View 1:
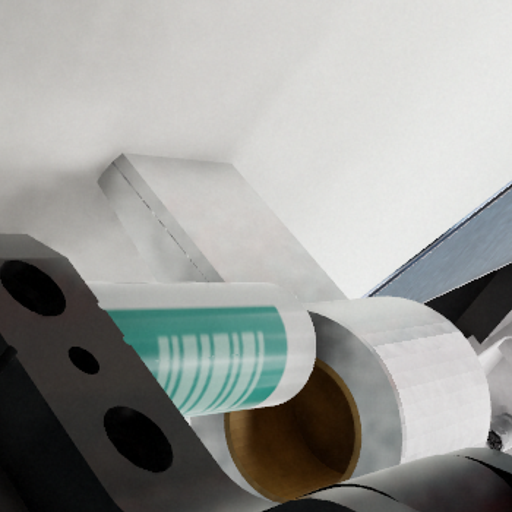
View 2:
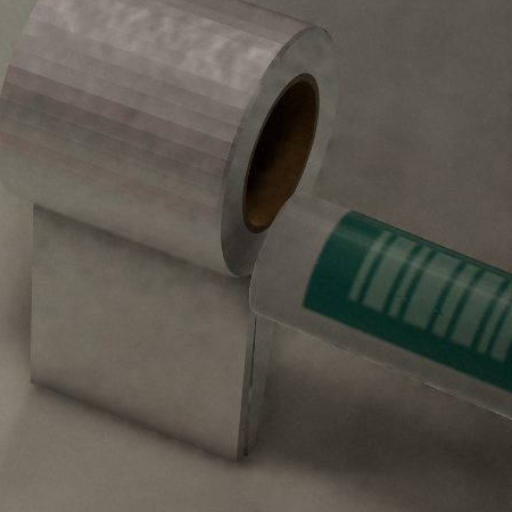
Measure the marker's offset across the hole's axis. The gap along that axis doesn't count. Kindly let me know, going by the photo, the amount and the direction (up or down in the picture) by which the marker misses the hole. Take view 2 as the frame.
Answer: Down, 12.0 mm
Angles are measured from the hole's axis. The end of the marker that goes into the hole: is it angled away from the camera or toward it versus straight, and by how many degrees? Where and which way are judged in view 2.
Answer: Toward the camera, 3°
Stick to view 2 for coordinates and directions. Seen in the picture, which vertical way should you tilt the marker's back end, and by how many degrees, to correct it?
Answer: Up, 2°
